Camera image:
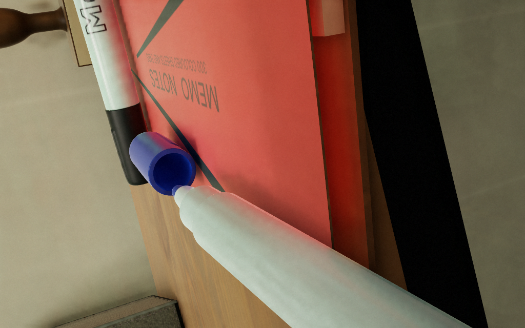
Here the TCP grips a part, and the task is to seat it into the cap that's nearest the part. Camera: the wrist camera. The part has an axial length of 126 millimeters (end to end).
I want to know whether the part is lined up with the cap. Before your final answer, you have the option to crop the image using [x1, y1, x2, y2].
[110, 120, 220, 230]
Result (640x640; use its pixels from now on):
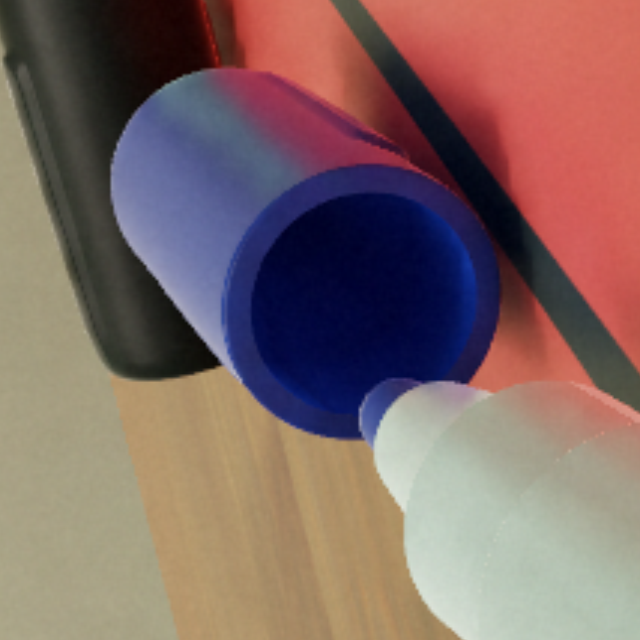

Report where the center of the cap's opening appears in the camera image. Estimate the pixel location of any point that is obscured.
(365, 304)

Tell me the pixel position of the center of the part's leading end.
(391, 411)

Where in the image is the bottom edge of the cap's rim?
(370, 414)

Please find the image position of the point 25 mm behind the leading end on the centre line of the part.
(604, 563)

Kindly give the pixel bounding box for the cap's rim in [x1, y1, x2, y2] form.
[251, 192, 476, 415]

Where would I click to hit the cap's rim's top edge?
(360, 192)

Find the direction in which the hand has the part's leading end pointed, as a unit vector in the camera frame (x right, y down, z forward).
[-0.49, -0.20, 0.85]

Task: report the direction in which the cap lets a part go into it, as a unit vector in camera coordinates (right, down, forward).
[-0.42, -0.22, 0.88]

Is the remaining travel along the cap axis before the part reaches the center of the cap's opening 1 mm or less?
no

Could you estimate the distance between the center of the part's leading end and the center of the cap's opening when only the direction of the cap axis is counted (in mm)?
15.7 mm

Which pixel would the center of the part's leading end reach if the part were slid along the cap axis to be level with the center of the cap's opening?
(309, 331)

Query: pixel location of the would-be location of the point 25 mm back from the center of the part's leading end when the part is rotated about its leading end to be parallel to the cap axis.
(558, 576)

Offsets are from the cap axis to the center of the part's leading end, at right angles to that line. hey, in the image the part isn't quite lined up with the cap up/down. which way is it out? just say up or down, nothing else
down

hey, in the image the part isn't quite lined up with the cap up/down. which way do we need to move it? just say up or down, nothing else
up

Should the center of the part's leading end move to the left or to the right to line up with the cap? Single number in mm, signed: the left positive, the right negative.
-3.0

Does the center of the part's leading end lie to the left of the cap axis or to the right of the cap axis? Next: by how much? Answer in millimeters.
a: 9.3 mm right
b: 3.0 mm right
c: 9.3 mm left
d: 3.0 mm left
d

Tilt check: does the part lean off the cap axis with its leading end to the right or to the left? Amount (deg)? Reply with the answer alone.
left, 5°

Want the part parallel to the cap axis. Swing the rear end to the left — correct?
yes

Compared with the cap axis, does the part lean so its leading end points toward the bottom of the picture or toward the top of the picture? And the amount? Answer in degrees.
down, 1°

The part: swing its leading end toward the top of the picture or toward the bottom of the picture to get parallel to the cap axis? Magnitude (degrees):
up, 1°
